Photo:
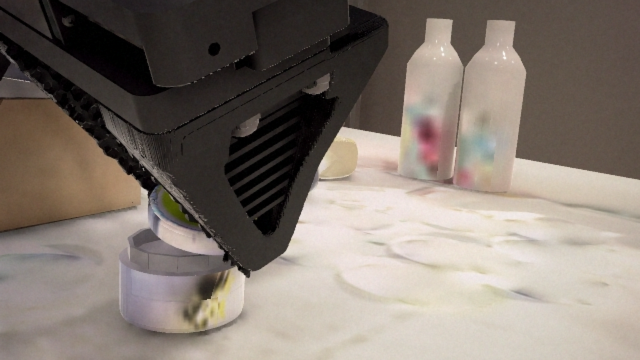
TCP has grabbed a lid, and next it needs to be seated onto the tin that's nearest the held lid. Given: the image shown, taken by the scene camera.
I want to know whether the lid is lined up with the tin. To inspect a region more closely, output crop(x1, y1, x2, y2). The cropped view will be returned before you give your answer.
crop(30, 60, 330, 360)
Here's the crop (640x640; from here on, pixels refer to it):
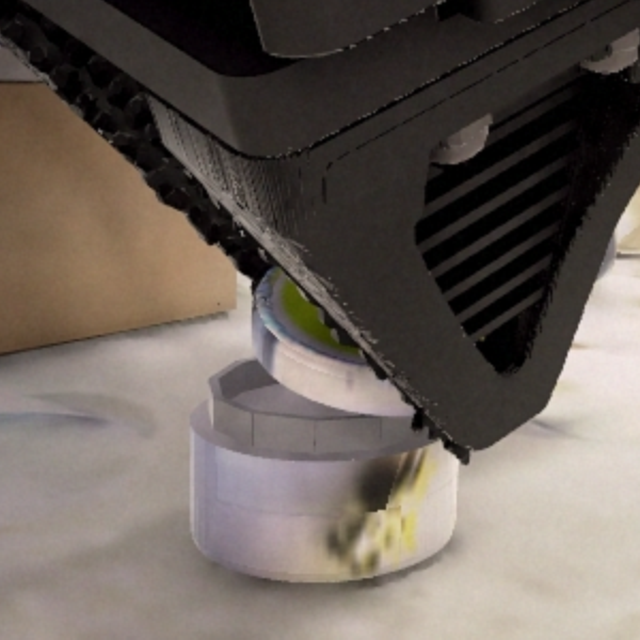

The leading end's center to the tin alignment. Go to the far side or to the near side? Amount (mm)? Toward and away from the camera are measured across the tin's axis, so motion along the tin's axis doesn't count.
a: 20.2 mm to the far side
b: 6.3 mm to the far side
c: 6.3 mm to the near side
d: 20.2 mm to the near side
b

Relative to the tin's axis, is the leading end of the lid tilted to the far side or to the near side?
Far side

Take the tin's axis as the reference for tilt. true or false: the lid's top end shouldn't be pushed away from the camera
false

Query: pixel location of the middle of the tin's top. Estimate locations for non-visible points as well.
(327, 380)

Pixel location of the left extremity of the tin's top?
(206, 380)

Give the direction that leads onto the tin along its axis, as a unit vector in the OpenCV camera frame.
[-0.06, 0.98, 0.21]

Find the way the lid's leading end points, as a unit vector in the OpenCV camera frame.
[-0.12, 0.86, 0.49]

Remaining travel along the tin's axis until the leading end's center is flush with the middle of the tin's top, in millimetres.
9.1 mm

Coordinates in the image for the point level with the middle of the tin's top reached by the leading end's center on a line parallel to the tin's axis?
(397, 394)
